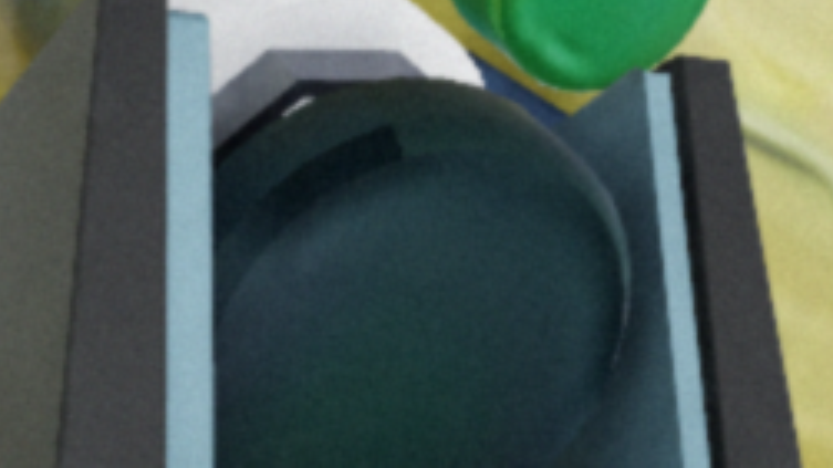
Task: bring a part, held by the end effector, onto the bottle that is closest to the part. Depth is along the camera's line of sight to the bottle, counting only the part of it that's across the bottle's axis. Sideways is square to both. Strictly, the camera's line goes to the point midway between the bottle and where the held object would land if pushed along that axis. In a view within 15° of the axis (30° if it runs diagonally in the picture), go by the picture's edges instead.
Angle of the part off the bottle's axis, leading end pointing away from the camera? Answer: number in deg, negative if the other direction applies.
6
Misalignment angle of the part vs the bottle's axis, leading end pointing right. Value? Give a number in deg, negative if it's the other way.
1
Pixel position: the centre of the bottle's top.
(332, 242)
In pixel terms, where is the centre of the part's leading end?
(372, 293)
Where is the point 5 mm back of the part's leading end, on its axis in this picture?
(398, 327)
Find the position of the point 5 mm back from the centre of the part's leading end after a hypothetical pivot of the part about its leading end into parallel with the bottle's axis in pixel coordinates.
(404, 331)
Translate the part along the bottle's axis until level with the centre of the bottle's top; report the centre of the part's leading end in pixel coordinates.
(332, 245)
